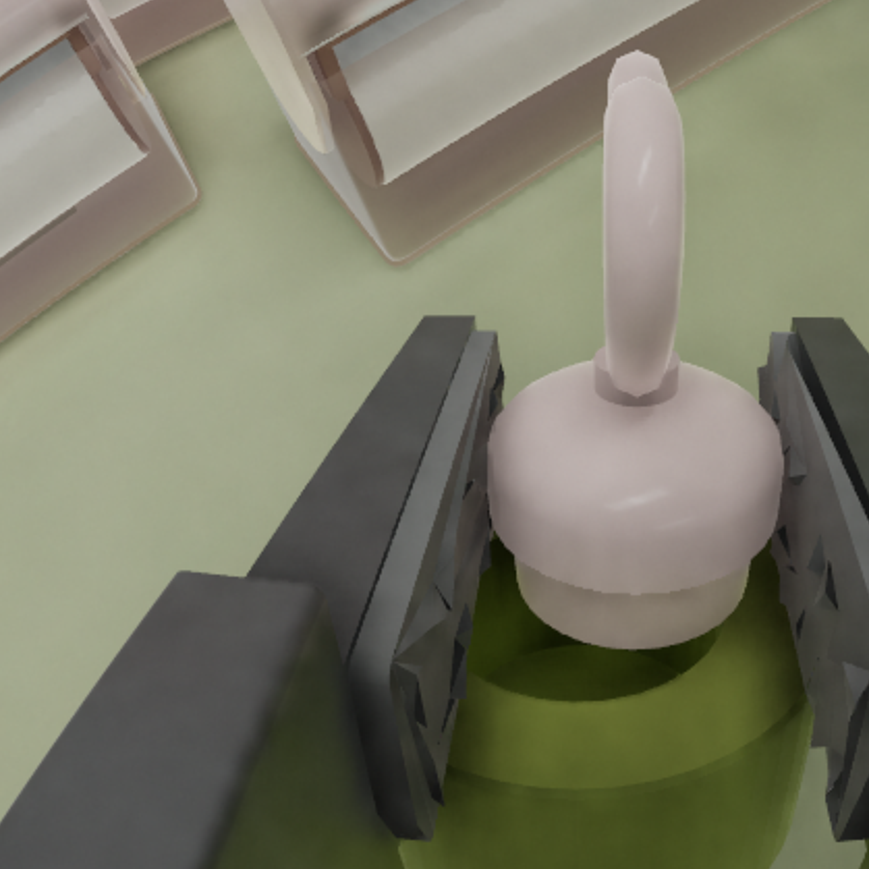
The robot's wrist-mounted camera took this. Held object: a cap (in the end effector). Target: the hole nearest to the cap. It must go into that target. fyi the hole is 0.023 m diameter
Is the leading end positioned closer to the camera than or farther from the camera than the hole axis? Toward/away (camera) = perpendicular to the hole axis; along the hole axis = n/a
Farther
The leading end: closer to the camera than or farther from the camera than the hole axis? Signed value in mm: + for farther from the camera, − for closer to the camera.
+2.6
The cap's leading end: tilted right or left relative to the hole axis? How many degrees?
0 degrees
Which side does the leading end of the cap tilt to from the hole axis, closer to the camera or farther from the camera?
Farther
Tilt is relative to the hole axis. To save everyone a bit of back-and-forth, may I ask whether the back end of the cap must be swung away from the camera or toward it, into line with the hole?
Away
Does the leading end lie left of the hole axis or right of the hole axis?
Right
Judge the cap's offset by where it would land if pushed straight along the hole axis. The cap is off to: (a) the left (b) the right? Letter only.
b
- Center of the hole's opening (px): [579, 600]
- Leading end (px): [632, 568]
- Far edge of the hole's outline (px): [582, 521]
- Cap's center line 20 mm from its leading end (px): [636, 345]
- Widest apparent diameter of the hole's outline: 291 px
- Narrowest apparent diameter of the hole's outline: 179 px
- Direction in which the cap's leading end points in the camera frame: [0.01, 0.92, 0.39]
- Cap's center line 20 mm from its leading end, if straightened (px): [634, 337]
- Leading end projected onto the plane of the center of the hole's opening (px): [631, 580]
